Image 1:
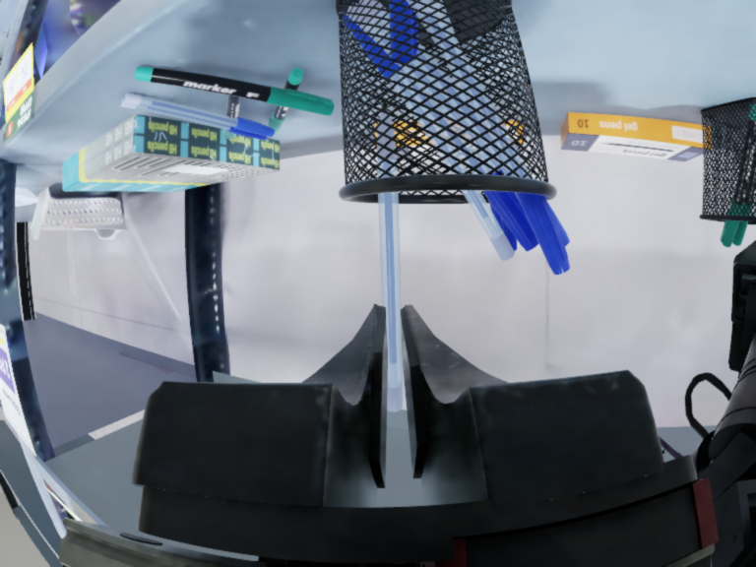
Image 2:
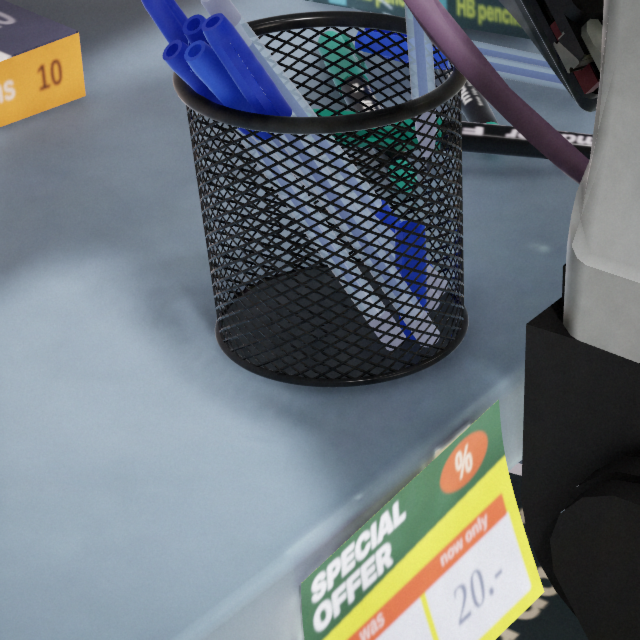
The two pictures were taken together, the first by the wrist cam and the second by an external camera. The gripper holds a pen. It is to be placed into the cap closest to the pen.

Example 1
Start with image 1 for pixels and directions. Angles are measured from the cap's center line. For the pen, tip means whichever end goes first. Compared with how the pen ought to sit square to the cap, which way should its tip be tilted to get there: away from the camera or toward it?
Away from the camera
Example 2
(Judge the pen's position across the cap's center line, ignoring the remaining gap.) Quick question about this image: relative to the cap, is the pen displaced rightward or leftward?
It's displaced leftward.
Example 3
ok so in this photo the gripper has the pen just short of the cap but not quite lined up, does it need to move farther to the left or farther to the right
farther to the right
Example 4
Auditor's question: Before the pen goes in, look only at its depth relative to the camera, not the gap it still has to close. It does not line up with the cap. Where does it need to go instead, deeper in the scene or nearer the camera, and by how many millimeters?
Deeper in the scene, 0.8 mm
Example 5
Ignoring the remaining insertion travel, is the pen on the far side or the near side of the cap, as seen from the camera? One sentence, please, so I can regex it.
It is on the near side.
